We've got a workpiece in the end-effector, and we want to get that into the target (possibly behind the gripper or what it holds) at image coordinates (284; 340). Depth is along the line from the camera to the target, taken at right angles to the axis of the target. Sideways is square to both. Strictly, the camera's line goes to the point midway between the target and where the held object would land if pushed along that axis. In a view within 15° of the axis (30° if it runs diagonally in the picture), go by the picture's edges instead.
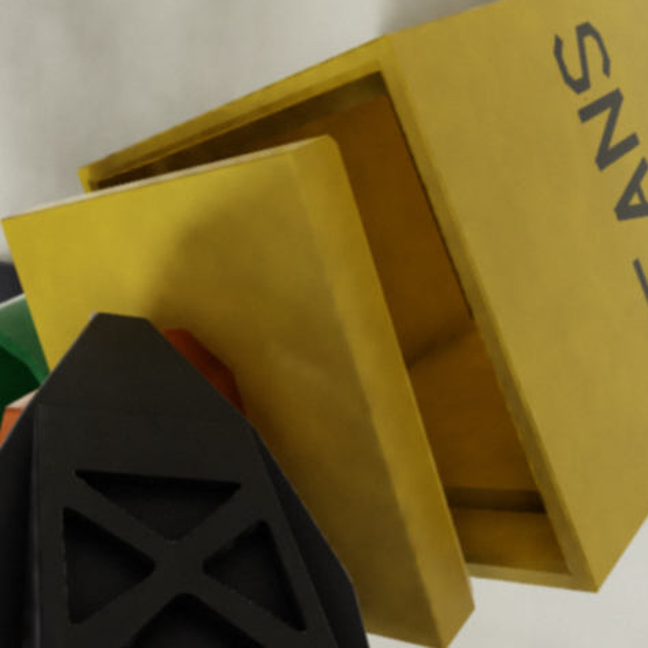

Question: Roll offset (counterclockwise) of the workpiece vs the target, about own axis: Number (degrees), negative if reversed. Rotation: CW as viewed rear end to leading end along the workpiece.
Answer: -5
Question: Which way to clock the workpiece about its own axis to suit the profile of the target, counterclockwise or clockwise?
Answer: Counterclockwise
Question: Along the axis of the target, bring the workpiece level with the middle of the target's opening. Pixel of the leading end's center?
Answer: (258, 355)
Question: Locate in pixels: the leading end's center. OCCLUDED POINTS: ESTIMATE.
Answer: (236, 369)
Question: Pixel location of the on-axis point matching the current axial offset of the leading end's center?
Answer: (262, 354)
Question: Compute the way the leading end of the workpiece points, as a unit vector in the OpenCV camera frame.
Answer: [0.65, -0.25, 0.72]
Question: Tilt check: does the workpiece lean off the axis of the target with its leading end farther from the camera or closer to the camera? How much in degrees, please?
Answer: Farther, 3°
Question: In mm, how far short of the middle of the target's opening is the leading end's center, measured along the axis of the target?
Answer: 4 mm
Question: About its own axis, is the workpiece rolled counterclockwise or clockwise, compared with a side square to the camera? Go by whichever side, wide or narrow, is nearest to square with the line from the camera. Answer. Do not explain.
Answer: Clockwise
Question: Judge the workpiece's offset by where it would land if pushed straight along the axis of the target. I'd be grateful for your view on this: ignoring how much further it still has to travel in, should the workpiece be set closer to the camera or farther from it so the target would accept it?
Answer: closer
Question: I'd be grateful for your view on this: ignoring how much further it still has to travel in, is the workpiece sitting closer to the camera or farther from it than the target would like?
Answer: farther
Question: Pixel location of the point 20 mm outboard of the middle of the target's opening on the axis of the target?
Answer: (147, 427)
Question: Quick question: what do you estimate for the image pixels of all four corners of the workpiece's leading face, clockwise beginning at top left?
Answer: (52, 202), (341, 131), (482, 595), (162, 537)
